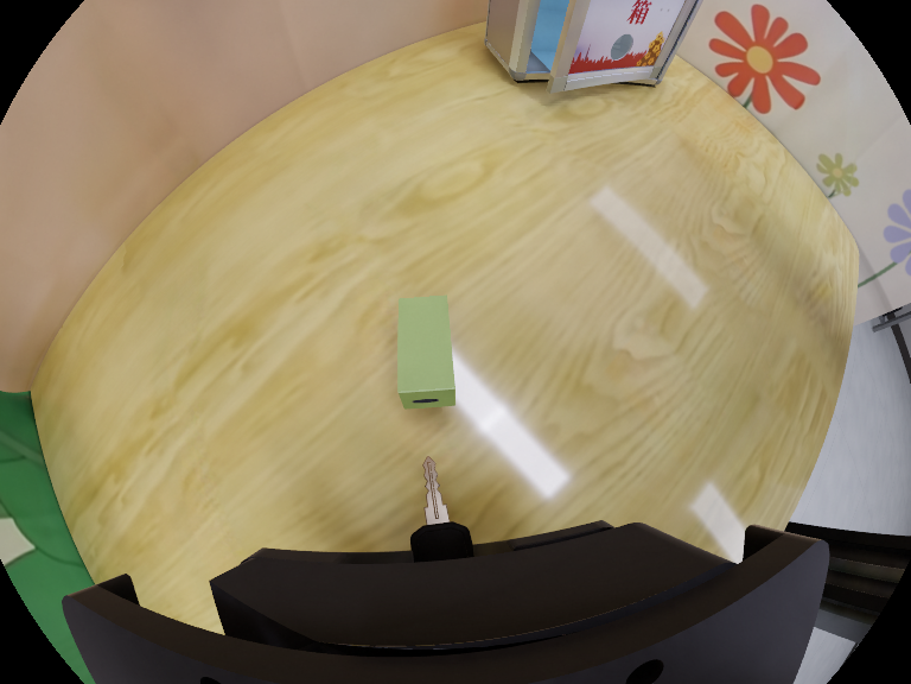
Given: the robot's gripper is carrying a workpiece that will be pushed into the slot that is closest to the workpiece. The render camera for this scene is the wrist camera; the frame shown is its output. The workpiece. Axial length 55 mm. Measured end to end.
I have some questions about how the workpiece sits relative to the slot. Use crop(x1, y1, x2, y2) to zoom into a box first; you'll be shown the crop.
crop(330, 360, 500, 530)
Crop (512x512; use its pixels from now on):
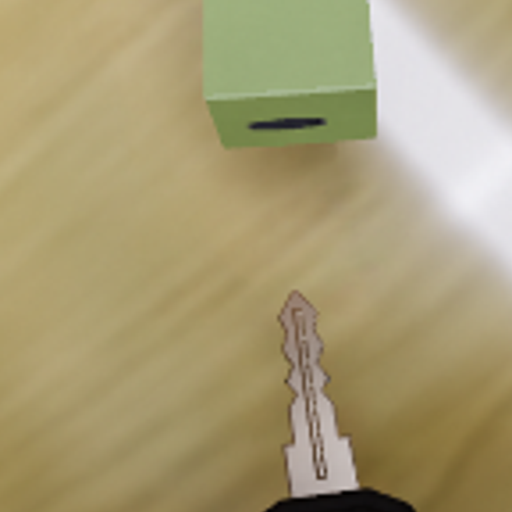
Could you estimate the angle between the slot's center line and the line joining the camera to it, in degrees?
67
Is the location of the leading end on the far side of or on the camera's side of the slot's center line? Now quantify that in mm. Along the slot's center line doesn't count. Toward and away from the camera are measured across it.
2.1 mm to the camera's side
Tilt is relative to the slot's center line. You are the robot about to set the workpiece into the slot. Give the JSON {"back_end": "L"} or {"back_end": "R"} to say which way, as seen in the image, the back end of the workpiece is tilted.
{"back_end": "R"}
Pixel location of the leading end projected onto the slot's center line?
(295, 295)
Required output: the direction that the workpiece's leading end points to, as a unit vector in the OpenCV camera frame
[-0.16, -0.85, 0.50]
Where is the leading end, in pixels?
(294, 291)
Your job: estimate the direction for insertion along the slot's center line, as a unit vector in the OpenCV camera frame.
[-0.08, -0.84, 0.54]
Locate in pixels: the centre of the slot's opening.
(286, 124)
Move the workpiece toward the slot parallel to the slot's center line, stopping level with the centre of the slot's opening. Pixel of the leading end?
(285, 117)
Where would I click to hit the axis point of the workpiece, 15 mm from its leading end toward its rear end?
(312, 414)
